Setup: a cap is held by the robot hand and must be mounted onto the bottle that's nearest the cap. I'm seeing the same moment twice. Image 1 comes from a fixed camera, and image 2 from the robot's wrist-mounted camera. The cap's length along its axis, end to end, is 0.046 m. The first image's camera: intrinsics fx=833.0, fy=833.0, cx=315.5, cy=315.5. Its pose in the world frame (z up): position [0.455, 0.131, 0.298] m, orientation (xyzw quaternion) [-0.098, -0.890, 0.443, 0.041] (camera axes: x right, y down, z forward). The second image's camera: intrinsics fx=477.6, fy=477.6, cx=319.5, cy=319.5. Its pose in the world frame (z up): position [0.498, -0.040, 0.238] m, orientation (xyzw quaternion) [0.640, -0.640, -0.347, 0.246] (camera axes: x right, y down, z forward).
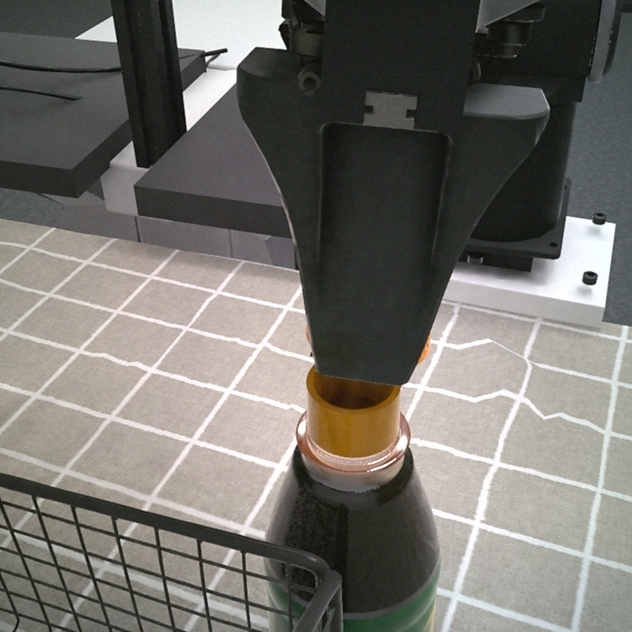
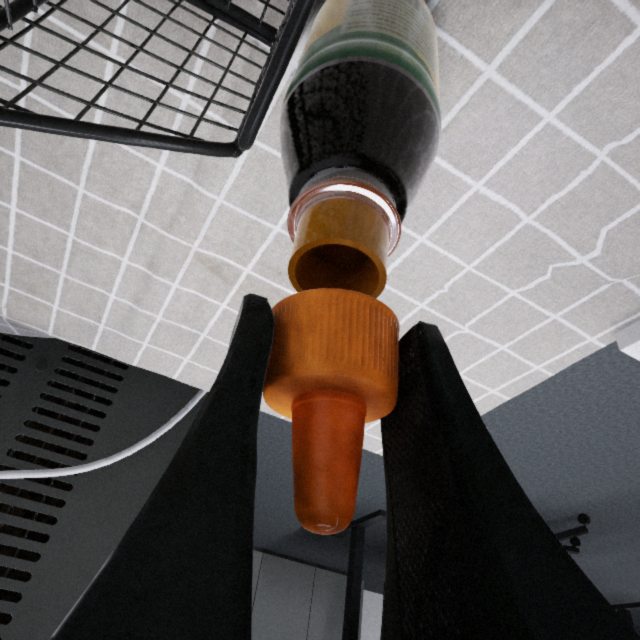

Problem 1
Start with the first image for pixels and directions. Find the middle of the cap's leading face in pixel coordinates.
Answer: (367, 338)
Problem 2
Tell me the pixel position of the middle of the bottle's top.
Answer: (353, 381)
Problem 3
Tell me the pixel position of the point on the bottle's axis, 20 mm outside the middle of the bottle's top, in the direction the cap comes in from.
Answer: (354, 321)
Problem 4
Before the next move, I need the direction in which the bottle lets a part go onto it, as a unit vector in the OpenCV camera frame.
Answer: [0.01, 0.80, 0.60]
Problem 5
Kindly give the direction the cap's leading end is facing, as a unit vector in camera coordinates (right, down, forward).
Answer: [-0.10, 0.84, 0.53]
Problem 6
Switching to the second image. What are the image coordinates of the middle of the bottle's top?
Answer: (336, 276)
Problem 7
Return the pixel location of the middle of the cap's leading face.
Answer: (332, 326)
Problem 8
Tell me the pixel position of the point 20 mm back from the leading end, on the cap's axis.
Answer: (328, 404)
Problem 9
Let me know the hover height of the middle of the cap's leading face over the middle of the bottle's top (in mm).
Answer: 13.6
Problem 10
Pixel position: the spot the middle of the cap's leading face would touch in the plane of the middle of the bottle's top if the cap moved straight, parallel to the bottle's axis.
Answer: (338, 286)
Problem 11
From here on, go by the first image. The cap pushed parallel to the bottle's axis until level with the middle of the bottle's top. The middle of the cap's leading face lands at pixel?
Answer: (366, 378)
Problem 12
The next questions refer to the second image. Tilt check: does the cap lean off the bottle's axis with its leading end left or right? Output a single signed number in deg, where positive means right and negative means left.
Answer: -4.4
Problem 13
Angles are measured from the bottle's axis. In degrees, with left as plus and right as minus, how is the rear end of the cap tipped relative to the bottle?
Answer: -4.4°
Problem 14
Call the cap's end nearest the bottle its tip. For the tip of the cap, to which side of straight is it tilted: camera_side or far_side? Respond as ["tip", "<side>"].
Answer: ["tip", "camera_side"]
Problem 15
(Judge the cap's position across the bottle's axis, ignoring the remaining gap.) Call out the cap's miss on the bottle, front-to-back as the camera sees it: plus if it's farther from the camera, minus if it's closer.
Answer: +3.4 mm
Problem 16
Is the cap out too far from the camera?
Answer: Yes
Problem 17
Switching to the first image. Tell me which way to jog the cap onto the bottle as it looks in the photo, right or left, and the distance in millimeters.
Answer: Left, 3.3 millimeters
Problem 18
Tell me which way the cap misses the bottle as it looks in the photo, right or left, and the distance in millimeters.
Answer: Right, 3.3 millimeters
